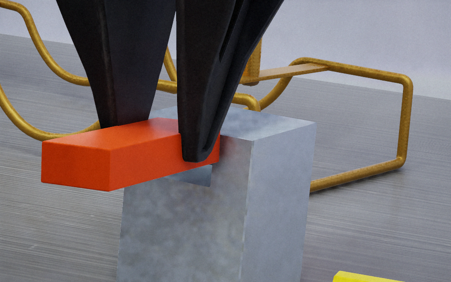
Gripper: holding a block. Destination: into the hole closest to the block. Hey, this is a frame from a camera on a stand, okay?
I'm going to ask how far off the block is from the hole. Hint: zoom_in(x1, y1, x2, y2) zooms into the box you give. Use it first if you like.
zoom_in(10, 0, 290, 280)
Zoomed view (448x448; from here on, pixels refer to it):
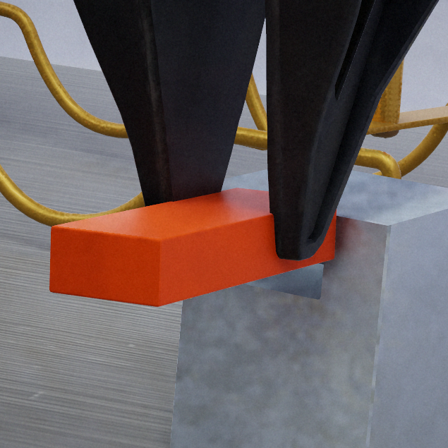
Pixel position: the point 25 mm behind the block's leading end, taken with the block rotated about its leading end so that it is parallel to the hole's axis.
(229, 237)
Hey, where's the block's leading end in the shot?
(285, 223)
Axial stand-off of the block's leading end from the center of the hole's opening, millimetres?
1.2 mm
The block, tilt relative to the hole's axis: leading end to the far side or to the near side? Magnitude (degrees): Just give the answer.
1° to the far side
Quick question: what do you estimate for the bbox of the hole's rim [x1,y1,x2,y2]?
[215, 214, 326, 300]
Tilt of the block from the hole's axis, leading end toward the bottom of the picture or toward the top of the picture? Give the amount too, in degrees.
1° down
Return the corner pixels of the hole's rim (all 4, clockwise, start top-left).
(221, 214), (326, 235), (320, 300), (215, 278)
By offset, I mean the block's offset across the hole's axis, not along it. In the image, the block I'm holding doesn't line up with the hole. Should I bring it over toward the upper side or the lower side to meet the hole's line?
lower
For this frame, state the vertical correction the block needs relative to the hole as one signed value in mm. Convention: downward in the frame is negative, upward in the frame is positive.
-6.4 mm
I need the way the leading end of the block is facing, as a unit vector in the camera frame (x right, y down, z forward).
[0.45, -0.11, 0.88]
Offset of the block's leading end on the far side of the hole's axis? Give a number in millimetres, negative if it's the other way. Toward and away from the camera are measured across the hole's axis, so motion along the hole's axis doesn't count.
-6.7
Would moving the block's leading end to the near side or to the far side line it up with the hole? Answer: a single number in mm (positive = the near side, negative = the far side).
-6.7
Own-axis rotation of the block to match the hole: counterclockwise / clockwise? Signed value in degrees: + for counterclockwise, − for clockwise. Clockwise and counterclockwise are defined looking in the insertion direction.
-4
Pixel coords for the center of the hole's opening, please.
(270, 256)
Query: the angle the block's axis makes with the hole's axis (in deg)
1
